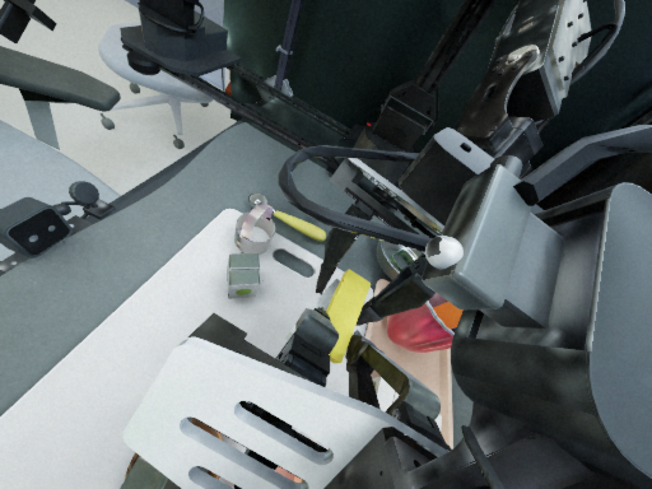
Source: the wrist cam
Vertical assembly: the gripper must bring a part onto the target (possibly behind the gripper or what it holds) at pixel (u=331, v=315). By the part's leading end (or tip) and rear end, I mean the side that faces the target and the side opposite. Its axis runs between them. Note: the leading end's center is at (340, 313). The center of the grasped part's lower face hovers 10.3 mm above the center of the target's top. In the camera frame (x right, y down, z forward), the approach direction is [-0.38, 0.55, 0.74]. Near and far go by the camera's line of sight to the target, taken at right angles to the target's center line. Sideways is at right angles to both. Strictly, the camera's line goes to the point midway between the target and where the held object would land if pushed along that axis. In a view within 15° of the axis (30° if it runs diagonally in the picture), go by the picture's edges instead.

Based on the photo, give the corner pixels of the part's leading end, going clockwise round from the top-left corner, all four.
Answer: (343, 272), (365, 287), (335, 365), (308, 347)
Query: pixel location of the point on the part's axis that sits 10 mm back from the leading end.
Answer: (345, 310)
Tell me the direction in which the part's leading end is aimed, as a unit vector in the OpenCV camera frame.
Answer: [-0.40, 0.47, 0.78]
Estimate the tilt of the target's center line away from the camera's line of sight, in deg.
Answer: 31°
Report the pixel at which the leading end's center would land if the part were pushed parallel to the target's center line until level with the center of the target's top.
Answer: (335, 317)
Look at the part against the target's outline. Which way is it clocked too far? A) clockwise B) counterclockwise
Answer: B
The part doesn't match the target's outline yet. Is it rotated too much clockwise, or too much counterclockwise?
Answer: It's rotated too much counterclockwise.
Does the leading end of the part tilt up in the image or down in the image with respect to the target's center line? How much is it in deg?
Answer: Up, 5°
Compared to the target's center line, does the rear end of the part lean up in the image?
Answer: No
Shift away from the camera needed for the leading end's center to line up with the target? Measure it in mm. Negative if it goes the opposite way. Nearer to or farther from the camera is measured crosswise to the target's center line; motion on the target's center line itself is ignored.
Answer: -1.3
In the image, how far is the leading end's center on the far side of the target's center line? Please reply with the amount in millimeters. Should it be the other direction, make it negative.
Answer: 1.3
